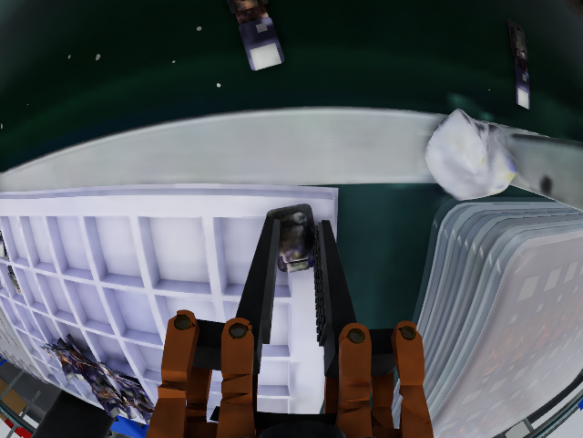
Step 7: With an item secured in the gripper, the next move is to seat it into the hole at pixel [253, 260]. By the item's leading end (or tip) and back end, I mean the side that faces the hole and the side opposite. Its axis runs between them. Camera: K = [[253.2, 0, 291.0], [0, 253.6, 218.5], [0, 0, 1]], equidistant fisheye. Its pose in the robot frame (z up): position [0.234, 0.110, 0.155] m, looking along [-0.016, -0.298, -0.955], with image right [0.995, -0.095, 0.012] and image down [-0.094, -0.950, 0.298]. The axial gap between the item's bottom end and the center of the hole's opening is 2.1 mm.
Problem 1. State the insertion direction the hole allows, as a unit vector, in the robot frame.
[0.00, 0.00, -1.00]
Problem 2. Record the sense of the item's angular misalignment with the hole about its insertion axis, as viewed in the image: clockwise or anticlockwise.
anticlockwise
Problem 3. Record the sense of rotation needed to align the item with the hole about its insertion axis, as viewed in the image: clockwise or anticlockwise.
clockwise
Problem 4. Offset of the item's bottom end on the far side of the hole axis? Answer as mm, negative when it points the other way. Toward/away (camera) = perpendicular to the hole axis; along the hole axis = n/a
-18
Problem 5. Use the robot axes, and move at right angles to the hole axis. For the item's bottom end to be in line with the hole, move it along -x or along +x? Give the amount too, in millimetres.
26 mm -x
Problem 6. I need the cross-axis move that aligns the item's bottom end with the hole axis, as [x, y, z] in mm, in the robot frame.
[-26.3, -12.5, 0.0]
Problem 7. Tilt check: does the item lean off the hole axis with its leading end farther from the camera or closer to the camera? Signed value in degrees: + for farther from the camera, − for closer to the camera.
1.0
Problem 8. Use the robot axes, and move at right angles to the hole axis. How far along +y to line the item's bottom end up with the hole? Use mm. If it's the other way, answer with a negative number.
-12
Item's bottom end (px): [294, 238]
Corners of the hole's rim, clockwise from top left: [212, 216], [292, 217], [291, 297], [221, 295]
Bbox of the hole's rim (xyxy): [212, 216, 292, 297]
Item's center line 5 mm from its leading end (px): [294, 241]
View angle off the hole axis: 27.7°
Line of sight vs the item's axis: 20.7°
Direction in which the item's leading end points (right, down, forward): [0.00, -0.28, 0.96]
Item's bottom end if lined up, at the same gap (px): [253, 261]
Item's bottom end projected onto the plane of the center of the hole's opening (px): [294, 237]
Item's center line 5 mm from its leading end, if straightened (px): [294, 242]
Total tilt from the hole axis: 1.4°
